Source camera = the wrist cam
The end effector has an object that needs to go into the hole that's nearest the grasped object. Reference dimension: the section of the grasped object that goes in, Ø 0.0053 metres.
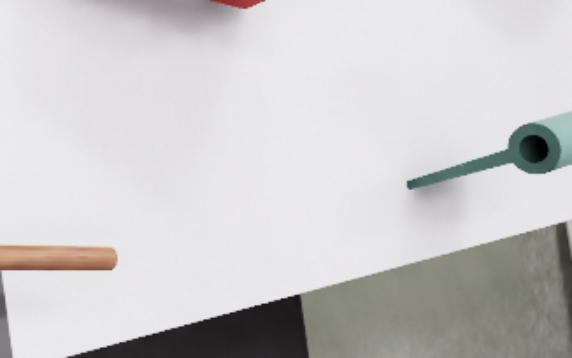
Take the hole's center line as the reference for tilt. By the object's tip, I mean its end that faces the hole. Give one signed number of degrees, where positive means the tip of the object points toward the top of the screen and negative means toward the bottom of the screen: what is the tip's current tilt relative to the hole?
-15

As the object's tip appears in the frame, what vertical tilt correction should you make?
Tip tilted up

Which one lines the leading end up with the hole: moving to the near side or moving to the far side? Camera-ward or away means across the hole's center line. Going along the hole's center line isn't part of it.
Near side

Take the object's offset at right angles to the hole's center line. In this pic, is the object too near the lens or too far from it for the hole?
Too far

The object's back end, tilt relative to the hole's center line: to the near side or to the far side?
Far side

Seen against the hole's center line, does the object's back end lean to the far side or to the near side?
Far side

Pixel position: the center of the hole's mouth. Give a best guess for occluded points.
[533, 149]

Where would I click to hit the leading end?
[113, 258]

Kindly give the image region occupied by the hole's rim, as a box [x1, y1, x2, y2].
[519, 135, 548, 162]

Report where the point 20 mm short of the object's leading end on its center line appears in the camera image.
[27, 257]

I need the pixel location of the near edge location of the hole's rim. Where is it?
[547, 144]

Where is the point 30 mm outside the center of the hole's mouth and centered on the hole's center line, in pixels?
[472, 168]

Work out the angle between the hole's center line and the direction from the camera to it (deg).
29 degrees

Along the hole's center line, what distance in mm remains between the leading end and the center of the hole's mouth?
155 mm

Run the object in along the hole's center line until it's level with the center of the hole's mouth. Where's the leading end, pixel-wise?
[513, 139]

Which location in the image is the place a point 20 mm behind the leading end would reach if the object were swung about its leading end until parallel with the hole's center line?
[42, 279]
